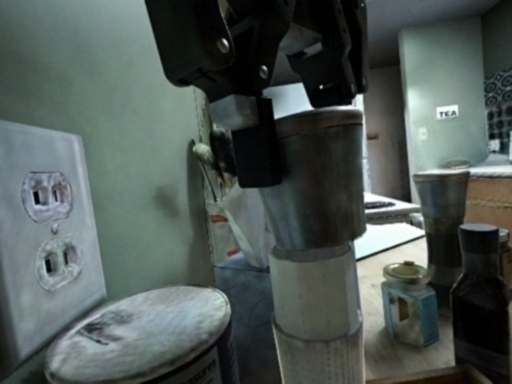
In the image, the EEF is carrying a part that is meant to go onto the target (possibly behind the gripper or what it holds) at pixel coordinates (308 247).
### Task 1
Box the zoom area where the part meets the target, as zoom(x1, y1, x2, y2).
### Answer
zoom(240, 90, 440, 290)
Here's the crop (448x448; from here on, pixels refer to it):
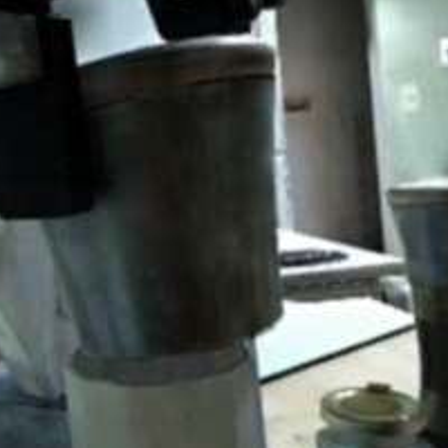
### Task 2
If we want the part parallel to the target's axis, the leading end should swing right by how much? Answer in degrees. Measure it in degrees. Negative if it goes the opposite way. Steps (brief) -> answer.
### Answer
Leading end at [177, 326]
50 mm back along its center line: [136, 122]
If it were straight, that would be at [156, 118]
The difference has a component of 20.3 px left
At about 4.32 px/mm, that's 20.3 / 4.32 = 4.7 mm
Its back end leans asin(4.7 / 50) = 5° that way, so its leading end points right
So: -5
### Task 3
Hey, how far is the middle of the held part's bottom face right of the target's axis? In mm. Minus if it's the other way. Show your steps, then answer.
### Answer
Leading end at [177, 326], target at [153, 353]
Gap along the axis ≈ 4.6 mm
Pushed straight on, it lands at [179, 345]
Its miss has a component of 27.1 px right
Scale that way ≈ 4.28 px/mm
Offset = 27.1 / 4.28 = 6.3 mm
So: 6.3
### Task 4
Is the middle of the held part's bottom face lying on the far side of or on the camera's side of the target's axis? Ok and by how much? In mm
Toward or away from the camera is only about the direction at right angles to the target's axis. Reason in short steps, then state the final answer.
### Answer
Leading end at [177, 326], target at [153, 353]
Gap along the axis ≈ 4.6 mm
Pushed straight on, it lands at [179, 345]
Its miss has a component of 7.0 px away from the camera
Scale that way ≈ 1.24 px/mm
Offset = 7.0 / 1.24 = 5.6 mm
So: 5.6 mm to the far side
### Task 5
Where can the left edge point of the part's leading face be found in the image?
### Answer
[79, 342]
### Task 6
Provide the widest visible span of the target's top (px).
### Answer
185
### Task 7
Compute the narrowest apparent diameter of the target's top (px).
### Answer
55
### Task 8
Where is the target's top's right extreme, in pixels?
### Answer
[248, 348]
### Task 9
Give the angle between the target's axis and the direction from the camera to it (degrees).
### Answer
73
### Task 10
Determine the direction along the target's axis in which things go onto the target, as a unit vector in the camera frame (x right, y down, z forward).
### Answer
[0.12, 0.99, 0.07]
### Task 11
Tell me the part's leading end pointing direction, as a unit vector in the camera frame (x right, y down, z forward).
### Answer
[0.21, 0.98, 0.05]
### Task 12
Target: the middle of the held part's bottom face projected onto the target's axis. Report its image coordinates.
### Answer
[151, 334]
